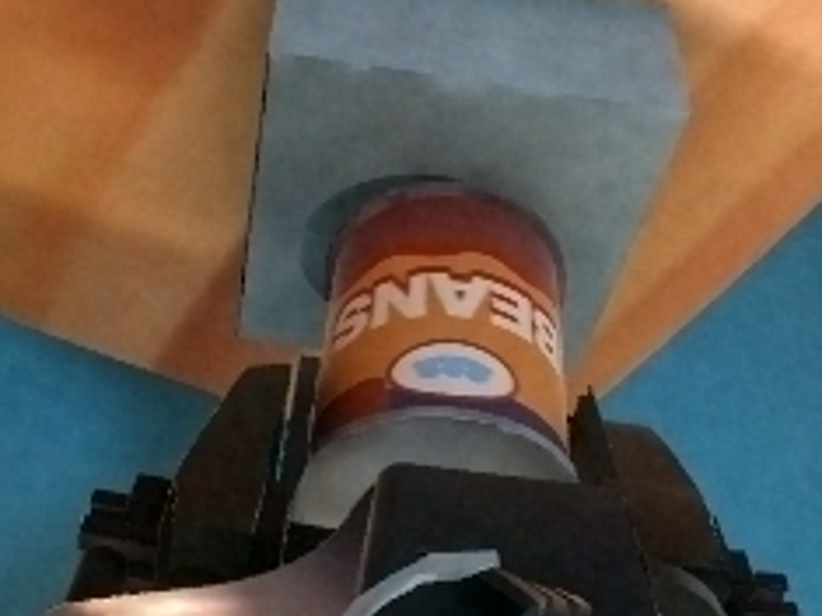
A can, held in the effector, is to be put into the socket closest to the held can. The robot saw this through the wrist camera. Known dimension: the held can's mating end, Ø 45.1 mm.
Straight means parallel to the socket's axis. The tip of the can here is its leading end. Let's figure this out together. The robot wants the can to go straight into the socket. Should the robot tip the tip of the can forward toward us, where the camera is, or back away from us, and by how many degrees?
Forward toward us, 11 degrees.
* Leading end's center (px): (445, 279)
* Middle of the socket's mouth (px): (418, 258)
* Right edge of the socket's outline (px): (539, 261)
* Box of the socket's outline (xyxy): [299, 174, 539, 331]
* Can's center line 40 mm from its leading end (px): (439, 434)
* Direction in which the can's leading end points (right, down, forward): [0.09, -0.50, 0.86]
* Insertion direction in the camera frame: [0.07, -0.65, 0.76]
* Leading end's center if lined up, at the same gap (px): (417, 278)
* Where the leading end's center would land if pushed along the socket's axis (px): (445, 259)
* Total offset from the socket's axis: 5 mm
